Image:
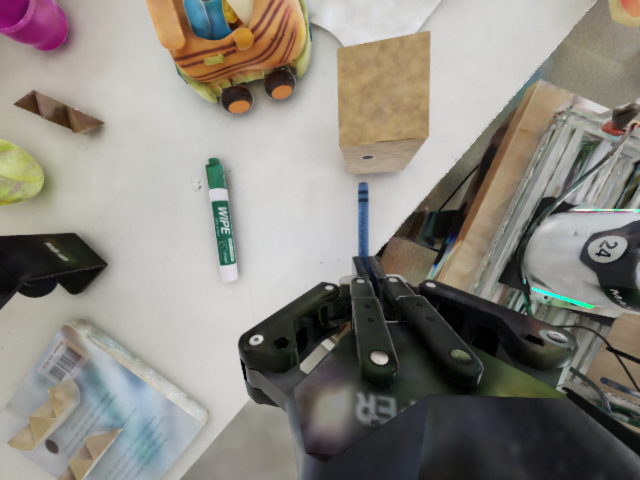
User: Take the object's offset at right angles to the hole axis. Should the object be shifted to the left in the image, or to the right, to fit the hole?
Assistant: It should be shifted to the right.
